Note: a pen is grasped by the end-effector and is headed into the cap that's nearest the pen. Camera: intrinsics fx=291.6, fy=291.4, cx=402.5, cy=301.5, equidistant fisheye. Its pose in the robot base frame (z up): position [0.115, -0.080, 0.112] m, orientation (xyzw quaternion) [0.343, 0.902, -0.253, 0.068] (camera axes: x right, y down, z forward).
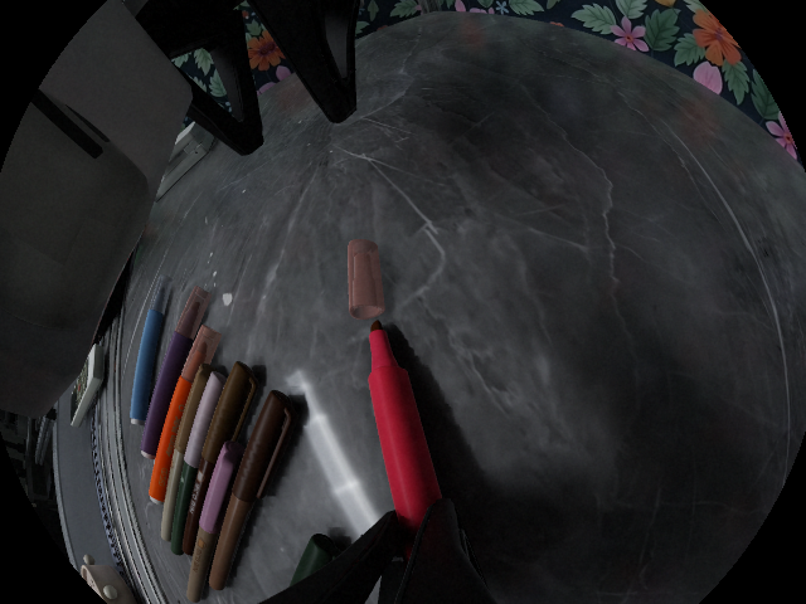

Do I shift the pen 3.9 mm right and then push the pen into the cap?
Not yet. That move goes the wrong way. Tilt the pen's rear end 5° left and 14° to the far side, pivoting on its leading end. Move the pen 3.9 mm left. Then push it straight in.

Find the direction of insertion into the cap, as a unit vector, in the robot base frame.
[-0.50, -0.86, 0.01]

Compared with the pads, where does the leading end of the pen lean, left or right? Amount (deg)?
0°

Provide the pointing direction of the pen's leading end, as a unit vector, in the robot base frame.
[-0.35, -0.92, -0.19]
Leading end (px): (375, 320)
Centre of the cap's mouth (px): (366, 312)
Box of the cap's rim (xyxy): [353, 306, 378, 317]
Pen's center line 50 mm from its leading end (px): (401, 434)
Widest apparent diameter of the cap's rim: 25 px
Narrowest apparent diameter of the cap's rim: 11 px
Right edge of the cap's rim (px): (378, 311)
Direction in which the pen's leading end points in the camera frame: [-0.22, -0.74, 0.64]
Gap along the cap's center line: 4.2 mm
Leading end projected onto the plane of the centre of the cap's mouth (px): (375, 311)
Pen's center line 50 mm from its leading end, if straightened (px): (388, 440)
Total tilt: 15°
